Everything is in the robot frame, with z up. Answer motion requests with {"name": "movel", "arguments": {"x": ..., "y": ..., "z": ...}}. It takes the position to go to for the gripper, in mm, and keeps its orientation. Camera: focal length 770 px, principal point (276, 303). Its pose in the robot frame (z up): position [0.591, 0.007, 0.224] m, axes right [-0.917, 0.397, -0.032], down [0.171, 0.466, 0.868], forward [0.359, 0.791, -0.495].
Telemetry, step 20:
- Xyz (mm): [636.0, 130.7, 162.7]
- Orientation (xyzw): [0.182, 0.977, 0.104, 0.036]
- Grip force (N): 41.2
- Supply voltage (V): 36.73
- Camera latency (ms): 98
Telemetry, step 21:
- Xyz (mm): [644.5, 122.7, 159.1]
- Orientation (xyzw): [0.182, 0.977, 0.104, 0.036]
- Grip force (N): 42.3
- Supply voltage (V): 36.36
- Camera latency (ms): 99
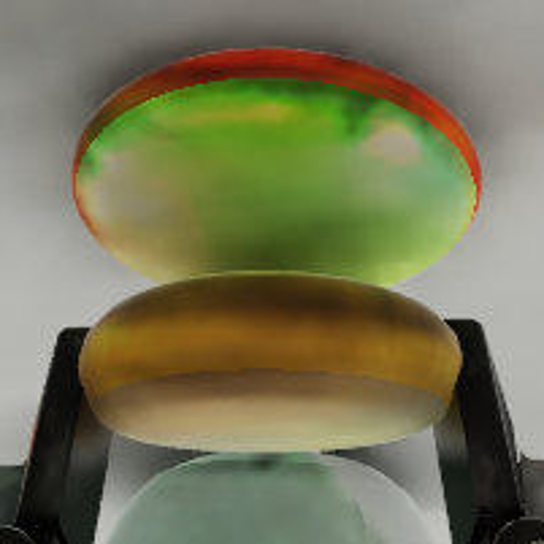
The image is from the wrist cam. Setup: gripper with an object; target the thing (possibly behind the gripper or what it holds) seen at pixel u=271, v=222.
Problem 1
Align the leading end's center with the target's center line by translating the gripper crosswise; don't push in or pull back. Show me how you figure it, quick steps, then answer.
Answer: Now at [644.5, 122.7, 159.1]
Move by [-1.0, -5.0, 0.0]
x: 644.5 - 1.0 = 643.5
y: 122.7 - 5.0 = 117.7
z: 159.1 + 0.0 = 159.1
Final answer: {"name": "movel", "arguments": {"x": 643.5, "y": 117.7, "z": 159.1}}

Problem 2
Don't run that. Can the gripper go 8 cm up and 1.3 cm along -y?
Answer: {"name": "movel", "arguments": {"x": 644.5, "y": 109.7, "z": 239.1}}

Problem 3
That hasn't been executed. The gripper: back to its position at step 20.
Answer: {"name": "movel", "arguments": {"x": 636.0, "y": 130.7, "z": 162.7}}
